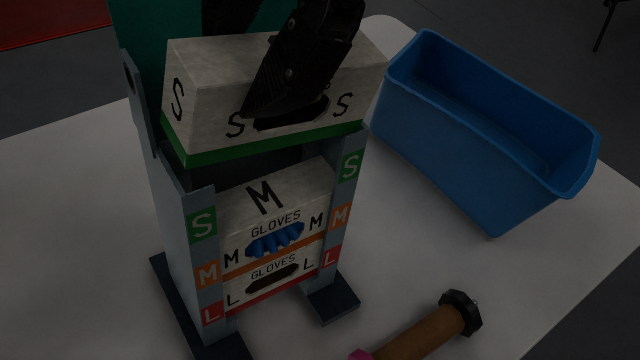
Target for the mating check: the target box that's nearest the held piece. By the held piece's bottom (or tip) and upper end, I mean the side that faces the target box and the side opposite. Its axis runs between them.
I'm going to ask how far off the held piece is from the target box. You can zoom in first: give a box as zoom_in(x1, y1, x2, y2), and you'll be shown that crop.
zoom_in(170, 10, 440, 280)
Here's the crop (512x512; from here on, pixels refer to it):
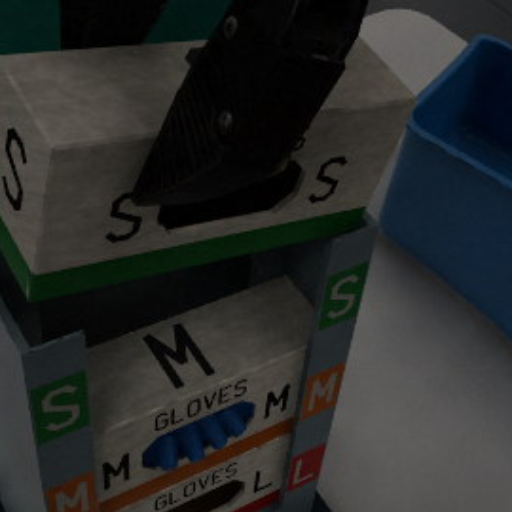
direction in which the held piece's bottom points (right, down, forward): [-0.29, 0.65, 0.70]
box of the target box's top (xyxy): [4, 272, 338, 456]
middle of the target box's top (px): [178, 355]
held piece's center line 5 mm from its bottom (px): [186, 213]
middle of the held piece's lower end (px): [183, 223]

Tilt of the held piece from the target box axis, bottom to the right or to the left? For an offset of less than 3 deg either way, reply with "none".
left

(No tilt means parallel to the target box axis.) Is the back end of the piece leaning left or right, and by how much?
Right, 11°
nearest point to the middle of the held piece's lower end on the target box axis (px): [182, 224]
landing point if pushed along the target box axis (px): [179, 353]
